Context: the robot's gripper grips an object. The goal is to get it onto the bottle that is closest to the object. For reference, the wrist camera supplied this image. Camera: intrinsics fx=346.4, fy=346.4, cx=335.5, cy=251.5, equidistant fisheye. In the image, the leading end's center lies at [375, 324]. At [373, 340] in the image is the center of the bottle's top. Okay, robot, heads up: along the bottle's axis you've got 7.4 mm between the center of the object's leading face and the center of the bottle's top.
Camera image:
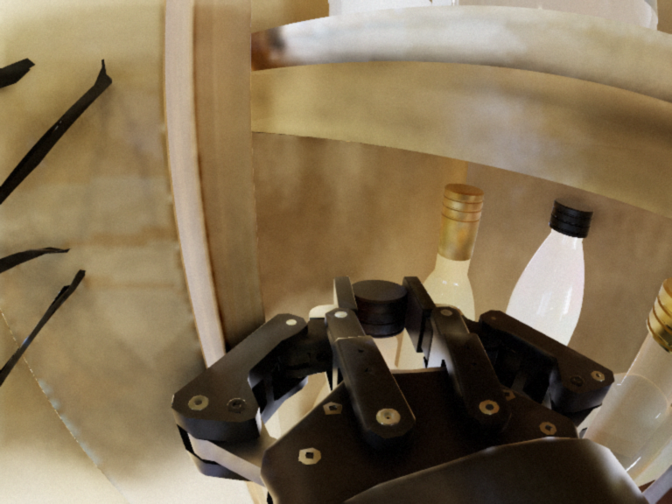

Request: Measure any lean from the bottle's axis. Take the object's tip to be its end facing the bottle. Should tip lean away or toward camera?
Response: away
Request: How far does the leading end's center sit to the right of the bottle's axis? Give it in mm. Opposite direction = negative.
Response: +0.4
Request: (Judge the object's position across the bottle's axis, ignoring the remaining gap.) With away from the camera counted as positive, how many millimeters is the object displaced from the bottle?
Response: 4.2 mm
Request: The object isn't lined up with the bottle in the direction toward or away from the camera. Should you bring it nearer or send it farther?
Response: Nearer
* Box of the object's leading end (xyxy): [345, 312, 405, 338]
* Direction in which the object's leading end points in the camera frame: [-0.02, 0.97, 0.26]
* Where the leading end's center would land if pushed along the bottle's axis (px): [374, 335]
